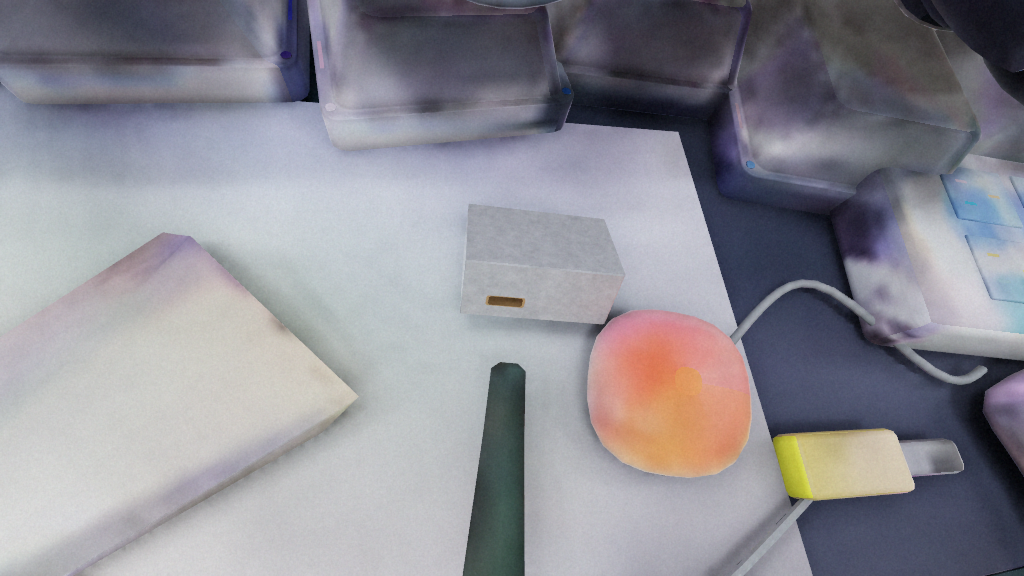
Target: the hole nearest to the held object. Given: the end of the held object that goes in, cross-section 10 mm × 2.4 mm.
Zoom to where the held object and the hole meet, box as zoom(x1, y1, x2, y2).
zoom(410, 260, 660, 510)
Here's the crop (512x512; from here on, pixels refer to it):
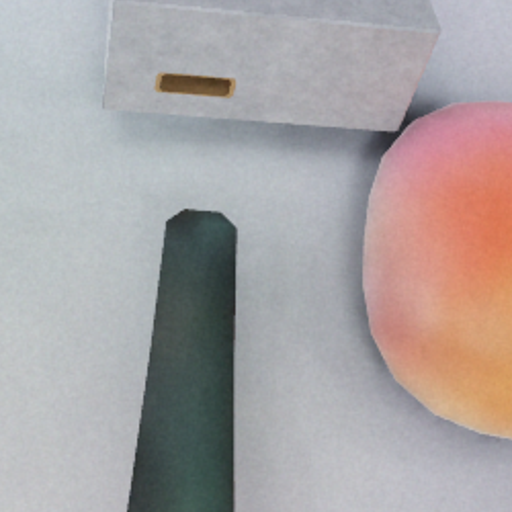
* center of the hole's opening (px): [195, 85]
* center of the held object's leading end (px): [202, 215]
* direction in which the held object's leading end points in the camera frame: [0.04, -0.51, 0.86]
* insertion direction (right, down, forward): [-0.05, -0.66, 0.75]
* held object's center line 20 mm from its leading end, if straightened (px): [208, 342]
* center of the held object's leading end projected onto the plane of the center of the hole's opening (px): [195, 84]
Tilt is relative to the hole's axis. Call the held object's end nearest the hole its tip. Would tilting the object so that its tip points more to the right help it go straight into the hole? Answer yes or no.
no
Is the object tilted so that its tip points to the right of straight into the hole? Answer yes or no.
yes
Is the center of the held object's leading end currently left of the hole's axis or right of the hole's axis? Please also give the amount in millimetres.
0.0 mm
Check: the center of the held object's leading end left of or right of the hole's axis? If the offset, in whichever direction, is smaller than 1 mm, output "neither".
neither
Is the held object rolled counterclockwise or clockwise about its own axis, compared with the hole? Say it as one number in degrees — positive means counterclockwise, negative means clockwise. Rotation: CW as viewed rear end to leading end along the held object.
4
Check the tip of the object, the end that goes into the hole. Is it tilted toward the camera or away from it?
Away from it
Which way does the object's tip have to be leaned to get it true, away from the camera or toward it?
Toward
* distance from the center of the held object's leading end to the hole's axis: 0.3 mm
